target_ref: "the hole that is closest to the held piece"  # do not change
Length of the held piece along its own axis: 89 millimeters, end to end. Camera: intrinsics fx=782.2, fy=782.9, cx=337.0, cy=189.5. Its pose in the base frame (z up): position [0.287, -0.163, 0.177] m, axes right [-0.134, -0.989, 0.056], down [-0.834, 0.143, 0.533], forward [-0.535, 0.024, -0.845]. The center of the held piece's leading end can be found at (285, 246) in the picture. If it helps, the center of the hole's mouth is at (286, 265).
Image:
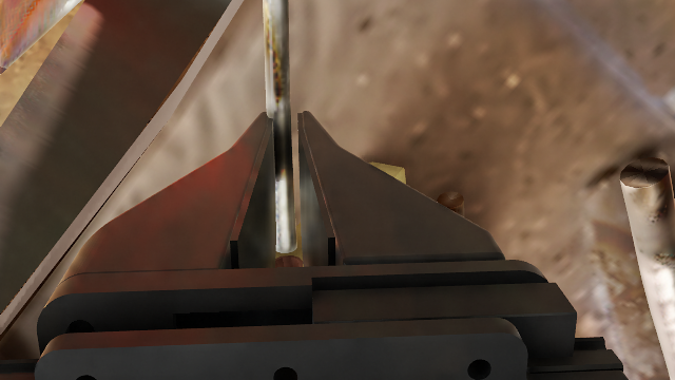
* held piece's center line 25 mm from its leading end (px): (281, 149)
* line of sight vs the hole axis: 53°
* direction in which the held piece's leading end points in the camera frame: [0.00, 0.87, 0.49]
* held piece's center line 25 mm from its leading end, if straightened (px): (265, 154)
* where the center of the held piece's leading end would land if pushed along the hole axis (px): (286, 251)

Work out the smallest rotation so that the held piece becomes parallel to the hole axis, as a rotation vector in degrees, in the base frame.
[0, -3, 8]

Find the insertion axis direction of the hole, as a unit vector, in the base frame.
[-1.00, 0.00, 0.00]

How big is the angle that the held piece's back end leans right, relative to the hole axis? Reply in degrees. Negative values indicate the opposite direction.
+8

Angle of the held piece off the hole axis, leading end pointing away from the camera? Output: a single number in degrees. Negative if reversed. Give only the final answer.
-2

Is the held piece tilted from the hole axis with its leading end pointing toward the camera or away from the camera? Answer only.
toward

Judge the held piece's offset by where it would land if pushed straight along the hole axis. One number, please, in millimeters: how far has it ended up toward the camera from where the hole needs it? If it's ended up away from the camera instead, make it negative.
-5.1 mm

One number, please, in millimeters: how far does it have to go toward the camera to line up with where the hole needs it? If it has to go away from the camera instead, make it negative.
+5.1 mm
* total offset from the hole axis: 5.1 mm
